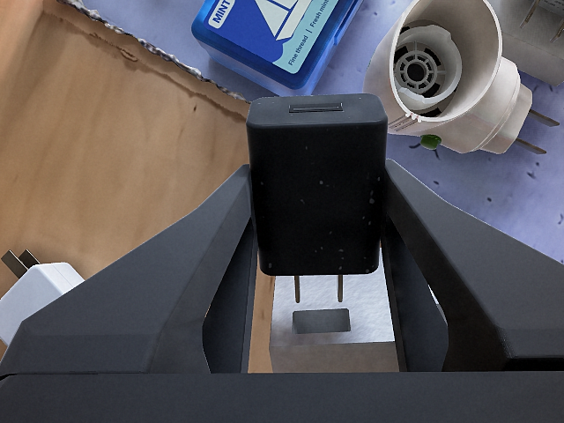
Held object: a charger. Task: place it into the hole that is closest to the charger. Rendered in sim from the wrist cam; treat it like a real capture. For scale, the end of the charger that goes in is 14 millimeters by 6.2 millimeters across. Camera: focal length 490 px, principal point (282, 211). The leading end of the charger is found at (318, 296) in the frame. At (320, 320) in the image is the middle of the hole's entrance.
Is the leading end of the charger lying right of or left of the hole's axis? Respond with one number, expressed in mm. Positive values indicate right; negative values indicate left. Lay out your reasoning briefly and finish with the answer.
Leading end at (318, 296), hole at (320, 320)
Gap along the axis ≈ 10.7 mm
Pushed straight in, it lands at (321, 322)
Its miss has a component of 0.2 px right
Scale that way ≈ 3.19 px/mm
Offset = 0.2 / 3.19 = 0.1 mm
=> 0.1
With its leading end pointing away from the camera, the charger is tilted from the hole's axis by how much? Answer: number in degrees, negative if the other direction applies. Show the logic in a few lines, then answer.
If it were straight, the charger would be seen about 49° from end-on
It's seen about 48° from end-on
Its rear end leans 49 - 48 = 1° toward the camera, so its leading end points away from the camera
=> 1
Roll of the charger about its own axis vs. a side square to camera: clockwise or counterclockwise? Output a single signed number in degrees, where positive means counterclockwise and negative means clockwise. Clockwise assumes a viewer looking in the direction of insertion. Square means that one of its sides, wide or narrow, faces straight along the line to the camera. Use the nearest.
1
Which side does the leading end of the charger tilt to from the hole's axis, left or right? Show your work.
Leading end at (318, 296)
50 mm back along its center line: (316, 144)
If it were straight, that would be at (304, 144)
The difference has a component of 11.5 px right
At about 4.02 px/mm, that's 11.5 / 4.02 = 2.9 mm
Its rear end leans asin(2.9 / 50) = 3° that way, so its leading end points left
=> left
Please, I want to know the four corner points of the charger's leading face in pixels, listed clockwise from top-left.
(295, 290), (341, 289), (342, 303), (295, 303)
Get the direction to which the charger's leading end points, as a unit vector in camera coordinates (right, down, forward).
[0.05, 0.85, 0.53]
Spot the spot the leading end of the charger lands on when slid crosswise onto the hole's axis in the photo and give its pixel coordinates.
(318, 295)
